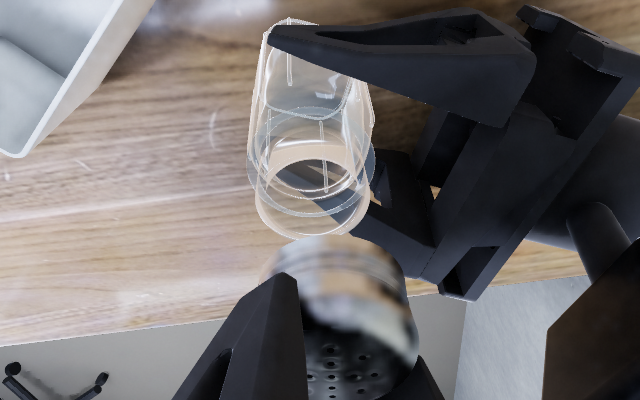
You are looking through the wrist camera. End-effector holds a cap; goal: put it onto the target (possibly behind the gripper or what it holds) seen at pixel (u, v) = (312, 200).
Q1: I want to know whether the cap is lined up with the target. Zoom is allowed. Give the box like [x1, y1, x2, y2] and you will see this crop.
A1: [170, 0, 550, 380]
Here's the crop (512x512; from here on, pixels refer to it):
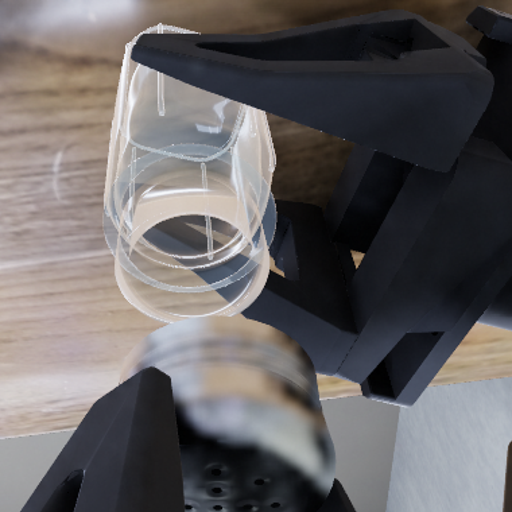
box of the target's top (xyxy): [115, 203, 269, 326]
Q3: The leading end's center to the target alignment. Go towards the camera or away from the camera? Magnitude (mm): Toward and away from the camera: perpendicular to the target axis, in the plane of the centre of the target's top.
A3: towards, 8.7 mm
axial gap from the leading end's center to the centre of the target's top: 22.3 mm
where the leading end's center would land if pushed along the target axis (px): [210, 302]
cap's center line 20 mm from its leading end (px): [218, 498]
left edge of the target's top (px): [114, 275]
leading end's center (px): [217, 388]
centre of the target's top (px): [192, 269]
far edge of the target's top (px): [197, 327]
